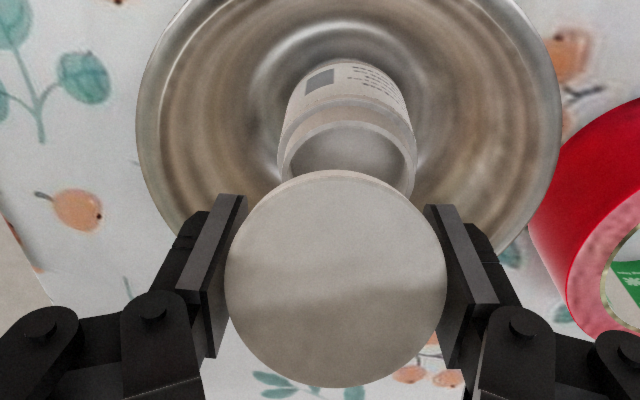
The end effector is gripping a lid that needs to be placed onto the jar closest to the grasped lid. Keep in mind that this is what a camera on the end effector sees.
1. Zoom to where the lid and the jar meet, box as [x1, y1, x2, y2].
[150, 40, 510, 400]
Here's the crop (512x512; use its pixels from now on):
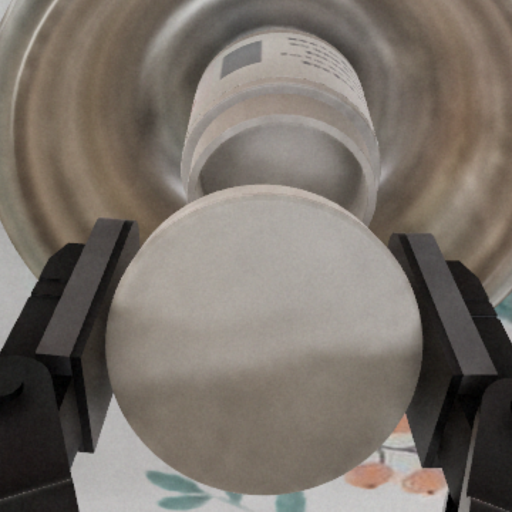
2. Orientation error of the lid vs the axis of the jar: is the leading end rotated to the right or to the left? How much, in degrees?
2° left
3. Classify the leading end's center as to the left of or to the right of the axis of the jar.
Left
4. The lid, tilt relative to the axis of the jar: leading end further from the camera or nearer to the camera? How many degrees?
24° further
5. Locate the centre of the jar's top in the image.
[281, 201]
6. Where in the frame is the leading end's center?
[261, 327]
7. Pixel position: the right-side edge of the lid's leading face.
[405, 325]
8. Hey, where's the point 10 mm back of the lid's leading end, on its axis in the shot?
[263, 347]
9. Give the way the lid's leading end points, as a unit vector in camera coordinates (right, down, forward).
[0.00, -0.18, 0.98]
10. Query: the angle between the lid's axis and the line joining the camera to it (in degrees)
19
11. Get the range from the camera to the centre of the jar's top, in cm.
15.3 cm
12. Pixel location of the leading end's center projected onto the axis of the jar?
[284, 325]
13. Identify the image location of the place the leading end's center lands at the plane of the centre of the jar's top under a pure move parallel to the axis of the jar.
[263, 203]
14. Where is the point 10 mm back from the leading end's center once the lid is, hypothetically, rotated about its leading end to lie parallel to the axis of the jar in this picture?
[261, 369]
